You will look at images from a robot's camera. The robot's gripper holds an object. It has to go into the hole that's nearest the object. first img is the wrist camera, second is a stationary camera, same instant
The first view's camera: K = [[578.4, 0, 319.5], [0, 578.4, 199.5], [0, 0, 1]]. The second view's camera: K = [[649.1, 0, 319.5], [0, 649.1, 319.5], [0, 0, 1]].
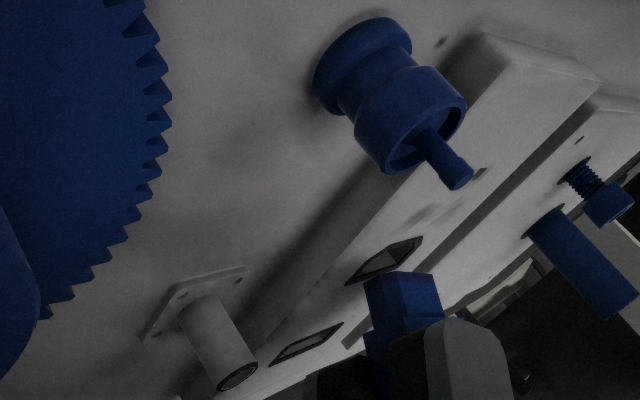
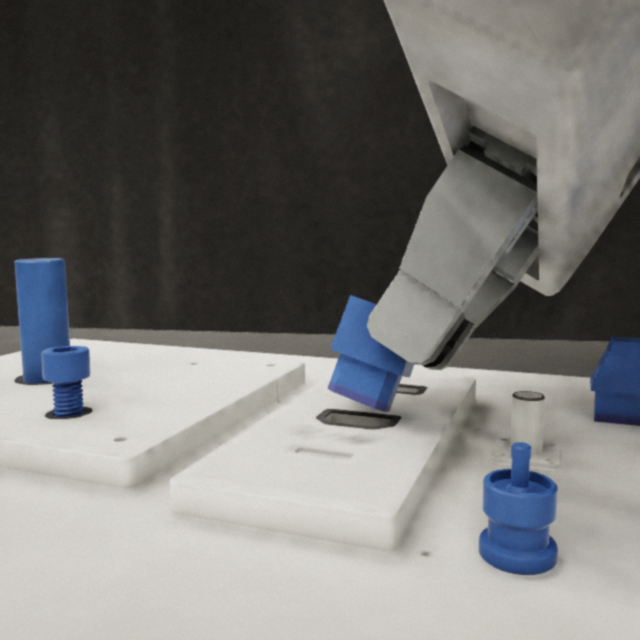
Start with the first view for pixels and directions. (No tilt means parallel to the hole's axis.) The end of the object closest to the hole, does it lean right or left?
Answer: It leans right.
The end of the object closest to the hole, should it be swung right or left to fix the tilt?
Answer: It should be swung left.
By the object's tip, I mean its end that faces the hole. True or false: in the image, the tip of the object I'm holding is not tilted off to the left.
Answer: True
